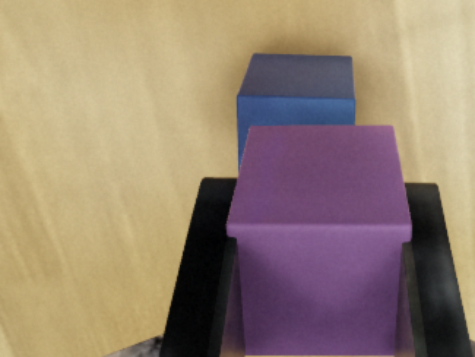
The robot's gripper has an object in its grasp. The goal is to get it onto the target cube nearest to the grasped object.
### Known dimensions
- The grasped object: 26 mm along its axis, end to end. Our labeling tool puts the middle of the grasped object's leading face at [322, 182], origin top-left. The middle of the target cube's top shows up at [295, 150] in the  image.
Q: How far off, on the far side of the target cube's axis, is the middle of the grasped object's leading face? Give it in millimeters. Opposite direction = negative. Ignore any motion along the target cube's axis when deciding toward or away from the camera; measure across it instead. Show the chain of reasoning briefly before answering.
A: Leading end at [322, 182], target cube at [295, 150]
Gap along the axis ≈ 18.7 mm
Pushed straight on, it lands at [324, 132]
Its miss has a component of 20.0 px nearer to the camera
Scale that way ≈ 4.07 px/mm
Offset = 20.0 / 4.07 = 4.9 mm
Final answer: -4.9

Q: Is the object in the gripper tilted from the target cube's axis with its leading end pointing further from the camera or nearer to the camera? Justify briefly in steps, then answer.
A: If it were straight, the object would be seen about 34° from end-on
It's seen about 38° from end-on
Its tail end leans 38 - 34 = 4° further from the camera, so its leading end points nearer to the camera
Final answer: Nearer

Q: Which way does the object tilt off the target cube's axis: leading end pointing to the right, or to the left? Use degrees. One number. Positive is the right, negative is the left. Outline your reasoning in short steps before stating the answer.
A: Leading end at [322, 182]
20 mm back along its center line: [320, 266]
If it were straight, that would be at [319, 258]
The difference has a component of 1.7 px to the right
At about 6.56 px/mm, that's 1.7 / 6.56 = 0.3 mm
Its tail end leans asin(0.3 / 20) = 1° that way, so its leading end points to the left
Final answer: -1

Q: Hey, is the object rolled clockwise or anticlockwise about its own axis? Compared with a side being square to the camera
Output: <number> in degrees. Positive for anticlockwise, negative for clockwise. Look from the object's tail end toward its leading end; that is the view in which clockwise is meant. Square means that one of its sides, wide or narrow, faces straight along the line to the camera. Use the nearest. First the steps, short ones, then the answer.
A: Across its leading end, its midline runs from [253, 182] to [391, 182]
Square to the camera, that would run from [253, 181] to [391, 184]
So it's rolled about 2° anticlockwise
Final answer: +2

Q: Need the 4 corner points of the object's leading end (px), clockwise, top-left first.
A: [249, 123], [394, 123], [389, 236], [257, 236]

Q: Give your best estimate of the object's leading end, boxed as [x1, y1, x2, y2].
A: [249, 123, 394, 236]

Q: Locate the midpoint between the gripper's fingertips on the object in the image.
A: [321, 220]

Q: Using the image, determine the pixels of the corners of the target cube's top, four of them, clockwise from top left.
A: [235, 94], [357, 98], [351, 203], [237, 198]
